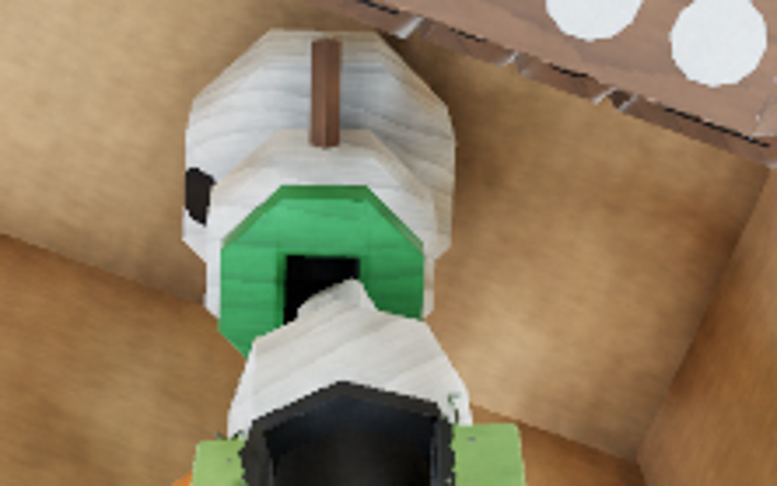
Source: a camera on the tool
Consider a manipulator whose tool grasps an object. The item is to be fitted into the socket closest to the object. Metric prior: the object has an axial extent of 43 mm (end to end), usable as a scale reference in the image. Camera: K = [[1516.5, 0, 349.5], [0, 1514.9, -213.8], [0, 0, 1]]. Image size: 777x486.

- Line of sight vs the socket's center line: 27.7°
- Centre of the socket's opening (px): (321, 295)
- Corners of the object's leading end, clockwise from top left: (305, 293), (354, 270), (380, 312), (331, 335)
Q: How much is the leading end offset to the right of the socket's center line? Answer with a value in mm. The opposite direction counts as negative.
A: +2.5
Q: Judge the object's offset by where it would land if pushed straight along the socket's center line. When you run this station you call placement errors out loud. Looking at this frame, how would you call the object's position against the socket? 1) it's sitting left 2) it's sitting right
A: 2
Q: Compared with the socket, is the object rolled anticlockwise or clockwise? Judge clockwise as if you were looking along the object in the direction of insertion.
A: Anticlockwise
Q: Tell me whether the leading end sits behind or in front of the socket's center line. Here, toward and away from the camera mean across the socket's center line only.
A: In front
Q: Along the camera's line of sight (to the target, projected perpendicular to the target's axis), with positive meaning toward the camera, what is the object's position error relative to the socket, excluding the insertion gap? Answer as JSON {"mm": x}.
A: {"mm": 0.8}
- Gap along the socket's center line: 3.6 mm
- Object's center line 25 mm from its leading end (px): (350, 454)
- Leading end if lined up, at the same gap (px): (322, 310)
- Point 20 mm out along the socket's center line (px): (323, 385)
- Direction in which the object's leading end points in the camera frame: [-0.04, -0.31, 0.95]
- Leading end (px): (342, 303)
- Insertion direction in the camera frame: [-0.03, -0.16, 0.99]
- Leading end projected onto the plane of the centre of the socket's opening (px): (342, 288)
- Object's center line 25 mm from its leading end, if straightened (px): (349, 422)
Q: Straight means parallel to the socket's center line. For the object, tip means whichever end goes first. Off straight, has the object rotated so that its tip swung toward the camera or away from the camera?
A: Toward the camera
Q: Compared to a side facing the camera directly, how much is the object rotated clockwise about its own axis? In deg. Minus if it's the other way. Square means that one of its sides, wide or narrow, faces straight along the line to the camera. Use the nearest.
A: -25.3
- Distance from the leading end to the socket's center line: 2.6 mm
